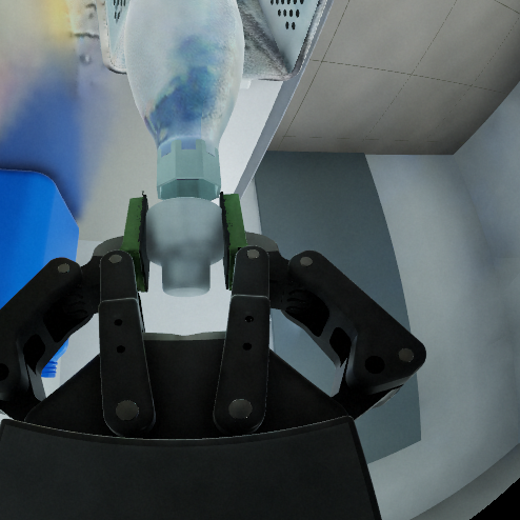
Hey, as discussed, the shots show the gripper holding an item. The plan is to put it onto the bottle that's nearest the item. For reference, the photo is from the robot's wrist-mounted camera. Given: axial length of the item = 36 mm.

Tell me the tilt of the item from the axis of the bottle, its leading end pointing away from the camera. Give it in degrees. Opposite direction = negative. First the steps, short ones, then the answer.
If it were straight, the item would be seen about 67° from end-on
It's seen about 63° from end-on
Its back end leans 67 - 63 = 4° towards the camera, so its leading end points away from the camera
Answer: 4

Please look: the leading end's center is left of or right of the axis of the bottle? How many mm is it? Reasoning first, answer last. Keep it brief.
Leading end at [184, 214], bottle at [188, 192]
Gap along the axis ≈ 6.4 mm
Pushed straight on, it lands at [184, 202]
Its miss has a component of 4.4 px left
Scale that way ≈ 2.26 px/mm
Offset = 4.4 / 2.26 = 1.9 mm
Answer: left, 1.9 mm

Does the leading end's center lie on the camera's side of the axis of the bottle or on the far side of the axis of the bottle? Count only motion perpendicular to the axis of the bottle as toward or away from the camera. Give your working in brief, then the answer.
Leading end at [184, 214], bottle at [188, 192]
Gap along the axis ≈ 6.4 mm
Pushed straight on, it lands at [184, 202]
Its miss has a component of 9.4 px away from the camera
Scale that way ≈ 1.0 px/mm
Offset = 9.4 / 1.0 = 9.4 mm
Answer: far side

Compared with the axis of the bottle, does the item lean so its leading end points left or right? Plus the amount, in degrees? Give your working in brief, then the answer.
Leading end at [184, 214]
30 mm back along its center line: [186, 278]
If it were straight, that would be at [186, 280]
The difference has a component of 0.1 px right
At about 2.46 px/mm, that's 0.1 / 2.46 = 0.0 mm
Its back end leans asin(0.0 / 30) = 0° that way
Answer: 0 degrees

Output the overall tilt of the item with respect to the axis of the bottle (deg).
4 degrees
